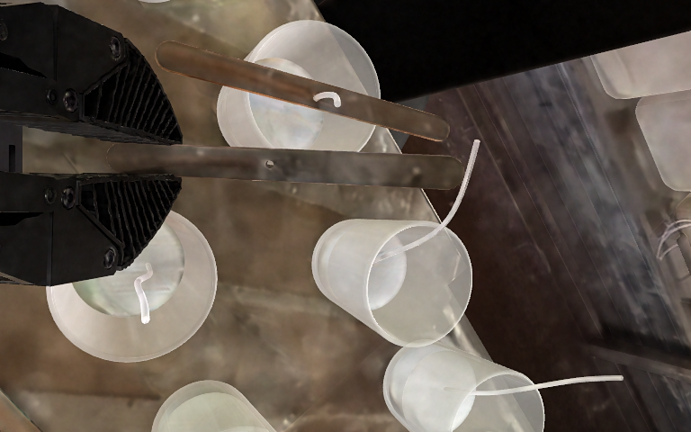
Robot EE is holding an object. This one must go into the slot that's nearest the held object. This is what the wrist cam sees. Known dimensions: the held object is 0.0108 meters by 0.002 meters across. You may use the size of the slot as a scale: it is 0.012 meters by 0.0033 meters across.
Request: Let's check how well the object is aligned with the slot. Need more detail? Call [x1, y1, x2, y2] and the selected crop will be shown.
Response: [0, 20, 250, 270]
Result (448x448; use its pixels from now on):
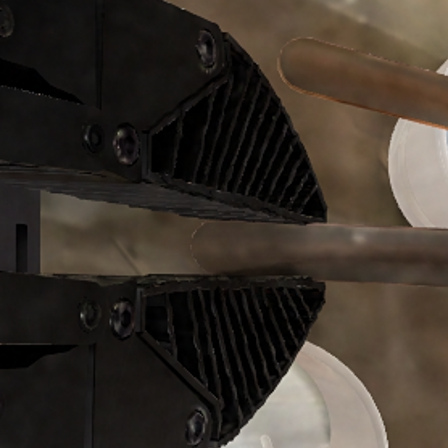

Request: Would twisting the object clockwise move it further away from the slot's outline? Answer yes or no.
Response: No

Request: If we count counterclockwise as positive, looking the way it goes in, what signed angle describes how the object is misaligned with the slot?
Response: 10°

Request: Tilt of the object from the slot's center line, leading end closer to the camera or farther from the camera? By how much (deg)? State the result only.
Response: farther, 1 degree

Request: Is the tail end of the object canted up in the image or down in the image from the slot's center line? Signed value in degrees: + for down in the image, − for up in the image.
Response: 1

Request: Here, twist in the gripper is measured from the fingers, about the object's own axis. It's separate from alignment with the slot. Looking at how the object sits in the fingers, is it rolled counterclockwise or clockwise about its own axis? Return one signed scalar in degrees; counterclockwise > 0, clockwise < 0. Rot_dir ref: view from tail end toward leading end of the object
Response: 9
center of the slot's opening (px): (21, 255)
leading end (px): (192, 246)
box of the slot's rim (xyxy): [15, 223, 27, 286]
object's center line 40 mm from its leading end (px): (396, 255)
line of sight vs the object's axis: 60 degrees
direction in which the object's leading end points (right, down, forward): [-0.99, -0.05, 0.11]
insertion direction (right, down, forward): [-1.00, -0.03, 0.09]
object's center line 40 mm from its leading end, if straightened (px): (397, 251)
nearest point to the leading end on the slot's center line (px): (191, 259)
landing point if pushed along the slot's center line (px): (22, 242)
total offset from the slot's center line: 2.5 mm
